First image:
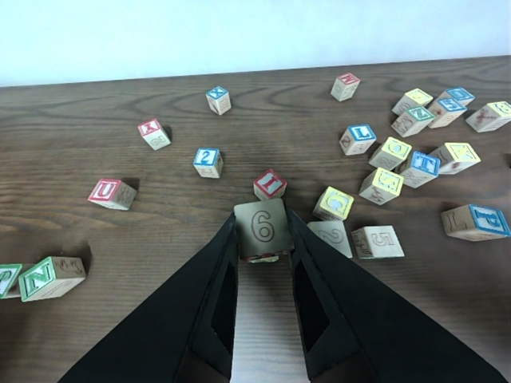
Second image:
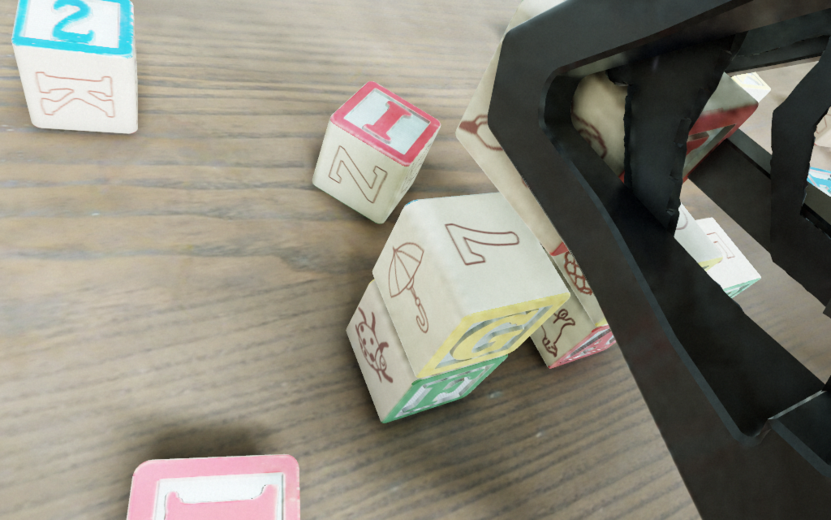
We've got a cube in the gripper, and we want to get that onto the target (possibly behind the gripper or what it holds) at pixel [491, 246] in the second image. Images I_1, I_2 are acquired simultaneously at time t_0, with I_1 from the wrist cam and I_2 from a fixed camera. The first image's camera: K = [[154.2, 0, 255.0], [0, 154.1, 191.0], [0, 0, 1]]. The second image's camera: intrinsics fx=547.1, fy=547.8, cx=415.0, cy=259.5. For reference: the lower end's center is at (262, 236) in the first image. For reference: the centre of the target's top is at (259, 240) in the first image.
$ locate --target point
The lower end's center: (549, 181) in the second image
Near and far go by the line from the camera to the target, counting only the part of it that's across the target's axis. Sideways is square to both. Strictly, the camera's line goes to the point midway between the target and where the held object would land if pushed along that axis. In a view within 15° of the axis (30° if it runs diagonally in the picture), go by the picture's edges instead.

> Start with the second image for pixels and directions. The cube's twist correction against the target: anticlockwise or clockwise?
The twist correction is clockwise.

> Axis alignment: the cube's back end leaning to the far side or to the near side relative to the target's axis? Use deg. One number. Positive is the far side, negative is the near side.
1

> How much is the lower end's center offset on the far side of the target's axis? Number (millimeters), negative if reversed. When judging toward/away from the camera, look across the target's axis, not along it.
2

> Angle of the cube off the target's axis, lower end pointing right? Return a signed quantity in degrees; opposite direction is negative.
1

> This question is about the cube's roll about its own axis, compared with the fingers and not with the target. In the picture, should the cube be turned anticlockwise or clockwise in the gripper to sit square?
clockwise

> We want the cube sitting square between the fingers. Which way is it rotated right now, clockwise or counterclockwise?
Right now it's rotated counterclockwise, by 8°.

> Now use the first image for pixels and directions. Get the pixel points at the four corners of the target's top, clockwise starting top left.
(243, 222), (275, 222), (278, 259), (242, 260)

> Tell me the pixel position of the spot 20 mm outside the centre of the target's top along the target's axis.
(259, 236)

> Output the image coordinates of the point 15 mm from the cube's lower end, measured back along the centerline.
(262, 231)

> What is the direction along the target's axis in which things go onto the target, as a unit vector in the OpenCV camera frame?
[0.04, 0.44, 0.90]

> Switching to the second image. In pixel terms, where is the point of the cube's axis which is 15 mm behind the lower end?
(594, 121)

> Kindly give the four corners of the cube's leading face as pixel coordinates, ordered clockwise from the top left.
(451, 138), (552, 121), (644, 222), (547, 260)

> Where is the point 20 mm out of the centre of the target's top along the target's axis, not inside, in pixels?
(537, 185)

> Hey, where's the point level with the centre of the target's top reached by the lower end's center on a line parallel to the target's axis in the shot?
(500, 246)

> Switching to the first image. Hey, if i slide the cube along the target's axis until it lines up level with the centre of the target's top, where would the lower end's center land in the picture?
(262, 240)
